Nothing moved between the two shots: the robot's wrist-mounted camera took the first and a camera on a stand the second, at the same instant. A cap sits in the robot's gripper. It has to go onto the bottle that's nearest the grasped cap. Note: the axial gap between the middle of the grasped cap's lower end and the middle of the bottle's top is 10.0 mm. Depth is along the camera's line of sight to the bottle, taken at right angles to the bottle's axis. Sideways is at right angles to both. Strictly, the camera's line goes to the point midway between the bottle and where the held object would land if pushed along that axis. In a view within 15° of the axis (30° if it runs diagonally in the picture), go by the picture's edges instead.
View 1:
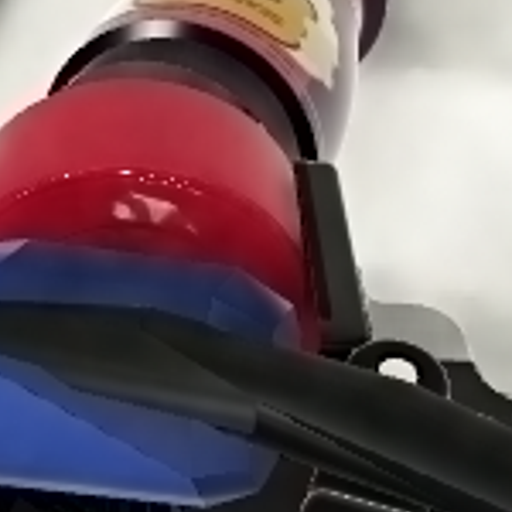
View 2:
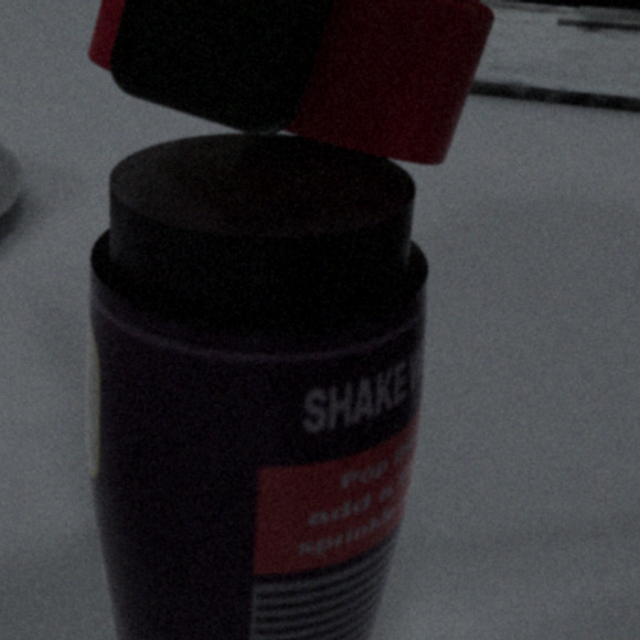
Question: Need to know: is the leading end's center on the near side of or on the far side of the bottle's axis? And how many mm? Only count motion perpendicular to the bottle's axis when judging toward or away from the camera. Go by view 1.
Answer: 0.1 mm to the far side

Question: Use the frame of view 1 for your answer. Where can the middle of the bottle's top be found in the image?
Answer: (154, 188)

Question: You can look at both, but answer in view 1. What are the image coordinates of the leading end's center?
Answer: (134, 218)

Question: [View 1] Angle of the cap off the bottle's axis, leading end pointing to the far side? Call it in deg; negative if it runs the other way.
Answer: -2

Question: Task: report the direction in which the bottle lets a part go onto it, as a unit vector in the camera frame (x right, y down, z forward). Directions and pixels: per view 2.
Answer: [0.00, 0.89, 0.45]

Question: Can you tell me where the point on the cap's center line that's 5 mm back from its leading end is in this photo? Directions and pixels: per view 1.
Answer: (133, 240)

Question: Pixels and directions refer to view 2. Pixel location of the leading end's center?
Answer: (265, 108)

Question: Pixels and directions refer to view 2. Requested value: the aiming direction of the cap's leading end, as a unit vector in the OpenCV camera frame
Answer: [-0.27, 0.92, 0.27]

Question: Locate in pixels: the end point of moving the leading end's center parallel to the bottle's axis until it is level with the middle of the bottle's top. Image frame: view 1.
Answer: (154, 188)

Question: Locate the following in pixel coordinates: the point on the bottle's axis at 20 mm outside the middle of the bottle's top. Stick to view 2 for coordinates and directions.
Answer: (267, 34)

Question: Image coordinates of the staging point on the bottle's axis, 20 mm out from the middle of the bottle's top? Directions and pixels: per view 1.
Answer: (112, 251)

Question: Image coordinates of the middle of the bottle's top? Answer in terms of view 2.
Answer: (261, 179)

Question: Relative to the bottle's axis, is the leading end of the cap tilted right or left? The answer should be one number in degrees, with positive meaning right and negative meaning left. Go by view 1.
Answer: -19

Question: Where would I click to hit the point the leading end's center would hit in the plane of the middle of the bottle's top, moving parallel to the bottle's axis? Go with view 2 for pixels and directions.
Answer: (261, 179)
